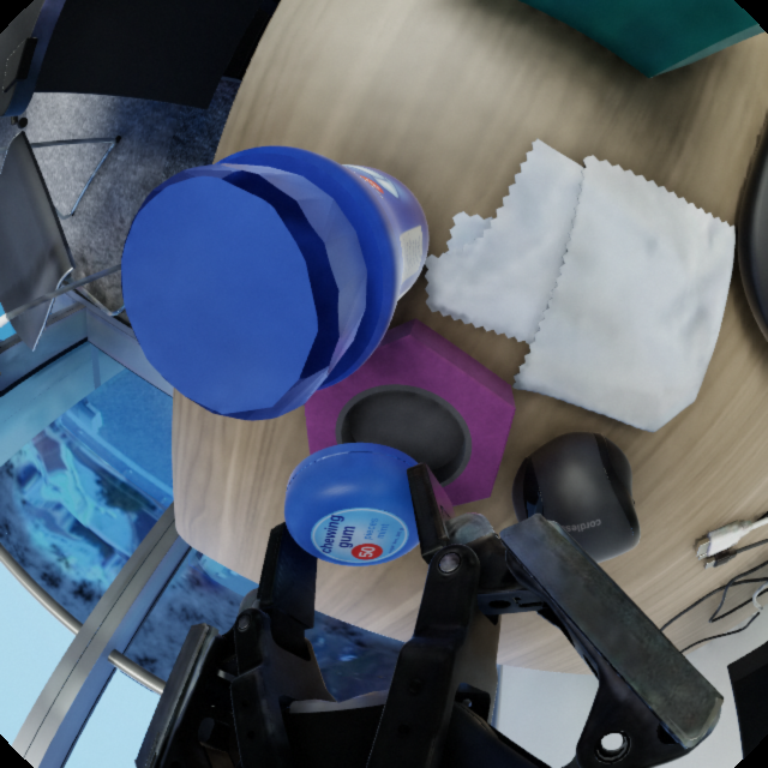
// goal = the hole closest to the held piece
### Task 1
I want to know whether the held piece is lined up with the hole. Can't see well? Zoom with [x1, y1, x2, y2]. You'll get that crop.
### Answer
[260, 310, 550, 600]
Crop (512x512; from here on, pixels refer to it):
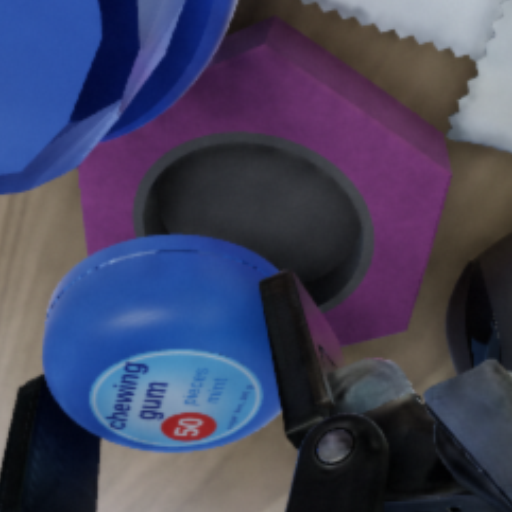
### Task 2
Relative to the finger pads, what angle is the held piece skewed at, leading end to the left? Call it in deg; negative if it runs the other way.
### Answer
-1
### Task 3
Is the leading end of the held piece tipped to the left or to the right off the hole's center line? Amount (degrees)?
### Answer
16° left
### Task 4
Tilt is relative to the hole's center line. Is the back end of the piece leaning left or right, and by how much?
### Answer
Right, 16°
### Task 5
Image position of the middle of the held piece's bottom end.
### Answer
(173, 326)
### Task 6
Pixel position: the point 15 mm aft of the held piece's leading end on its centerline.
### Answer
(175, 380)
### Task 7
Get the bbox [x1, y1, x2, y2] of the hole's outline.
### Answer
[143, 142, 362, 317]
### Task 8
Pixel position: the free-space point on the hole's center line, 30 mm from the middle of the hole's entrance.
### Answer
(228, 322)
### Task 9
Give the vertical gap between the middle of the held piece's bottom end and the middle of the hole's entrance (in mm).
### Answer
34.5
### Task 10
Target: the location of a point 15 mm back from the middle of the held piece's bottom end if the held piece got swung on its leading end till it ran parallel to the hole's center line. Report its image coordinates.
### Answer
(155, 378)
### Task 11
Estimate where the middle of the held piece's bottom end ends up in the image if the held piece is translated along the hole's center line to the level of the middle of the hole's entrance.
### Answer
(207, 231)
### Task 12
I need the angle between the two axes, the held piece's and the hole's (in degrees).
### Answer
16
